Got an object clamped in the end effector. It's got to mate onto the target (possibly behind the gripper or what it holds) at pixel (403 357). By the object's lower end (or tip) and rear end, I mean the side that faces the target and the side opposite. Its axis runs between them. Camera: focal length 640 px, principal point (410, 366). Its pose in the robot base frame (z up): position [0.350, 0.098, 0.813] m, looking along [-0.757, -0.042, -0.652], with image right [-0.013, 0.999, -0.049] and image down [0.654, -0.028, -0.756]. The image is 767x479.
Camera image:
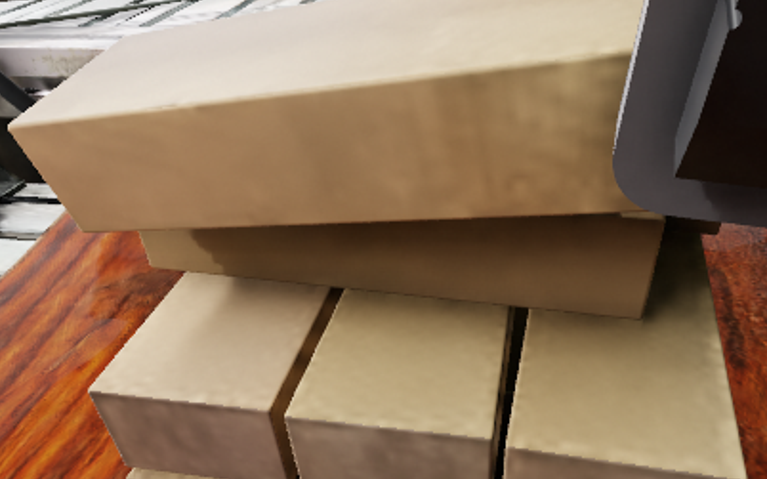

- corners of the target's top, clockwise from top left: (346, 290), (520, 313), (480, 449), (268, 408)
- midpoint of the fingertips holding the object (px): (764, 26)
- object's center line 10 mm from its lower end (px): (351, 81)
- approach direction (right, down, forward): [0.05, 0.76, 0.65]
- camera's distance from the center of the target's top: 8.2 cm
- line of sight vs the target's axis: 50.1 deg
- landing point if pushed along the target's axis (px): (388, 307)

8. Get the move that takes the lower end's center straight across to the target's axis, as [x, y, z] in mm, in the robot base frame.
[11.3, 2.4, 0.0]

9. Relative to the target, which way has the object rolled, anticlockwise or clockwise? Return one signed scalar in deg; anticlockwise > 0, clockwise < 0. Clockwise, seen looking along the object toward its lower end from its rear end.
0.2

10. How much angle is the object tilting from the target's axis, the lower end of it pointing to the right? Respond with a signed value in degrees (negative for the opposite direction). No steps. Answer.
10.9

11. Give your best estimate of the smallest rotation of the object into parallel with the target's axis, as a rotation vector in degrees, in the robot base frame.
[-10, -5, 0]

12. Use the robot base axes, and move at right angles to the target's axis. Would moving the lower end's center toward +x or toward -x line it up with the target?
+x

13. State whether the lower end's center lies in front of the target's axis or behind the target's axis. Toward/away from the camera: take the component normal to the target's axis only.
behind

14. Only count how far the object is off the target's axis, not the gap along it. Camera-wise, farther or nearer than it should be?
Farther

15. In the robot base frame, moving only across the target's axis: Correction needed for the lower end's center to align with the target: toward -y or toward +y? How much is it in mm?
+y, 2.4 mm

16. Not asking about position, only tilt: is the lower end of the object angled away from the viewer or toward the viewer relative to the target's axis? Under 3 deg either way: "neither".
away

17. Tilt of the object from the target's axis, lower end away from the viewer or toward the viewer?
away

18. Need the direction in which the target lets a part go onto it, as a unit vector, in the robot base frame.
[0.00, 0.00, -1.00]
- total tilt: 11.8 deg
